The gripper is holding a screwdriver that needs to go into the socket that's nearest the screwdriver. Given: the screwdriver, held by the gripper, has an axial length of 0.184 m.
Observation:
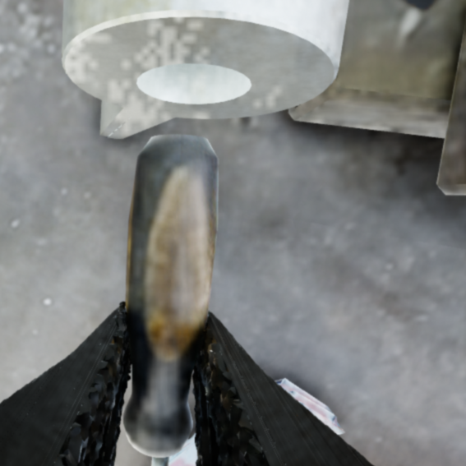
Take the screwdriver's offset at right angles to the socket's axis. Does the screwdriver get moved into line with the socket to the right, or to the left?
right
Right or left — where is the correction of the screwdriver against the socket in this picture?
Right
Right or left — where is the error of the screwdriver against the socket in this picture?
Left
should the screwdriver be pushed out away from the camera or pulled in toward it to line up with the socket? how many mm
pulled in toward the camera, 6 mm
